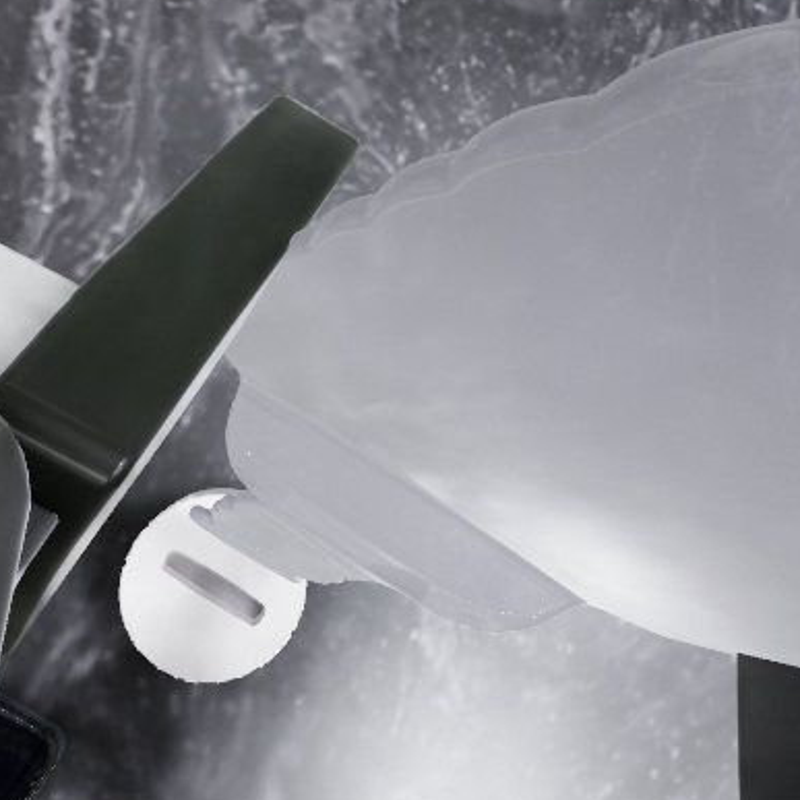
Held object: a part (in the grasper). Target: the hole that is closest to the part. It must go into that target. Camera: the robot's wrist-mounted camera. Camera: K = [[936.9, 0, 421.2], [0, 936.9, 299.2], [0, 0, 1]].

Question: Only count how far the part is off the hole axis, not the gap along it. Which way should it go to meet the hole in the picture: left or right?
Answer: Left
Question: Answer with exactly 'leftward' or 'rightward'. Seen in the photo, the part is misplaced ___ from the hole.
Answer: rightward
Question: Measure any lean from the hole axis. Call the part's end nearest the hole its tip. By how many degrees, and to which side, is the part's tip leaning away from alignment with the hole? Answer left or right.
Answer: 9 degrees, left
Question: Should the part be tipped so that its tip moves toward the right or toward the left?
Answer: Its tip should move toward the right.
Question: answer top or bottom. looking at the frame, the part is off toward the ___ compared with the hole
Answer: top
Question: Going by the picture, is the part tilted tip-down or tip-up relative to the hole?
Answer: tip-down
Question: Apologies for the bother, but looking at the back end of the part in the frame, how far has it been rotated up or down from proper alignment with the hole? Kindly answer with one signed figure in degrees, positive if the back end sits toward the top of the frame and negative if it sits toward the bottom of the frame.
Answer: +6°
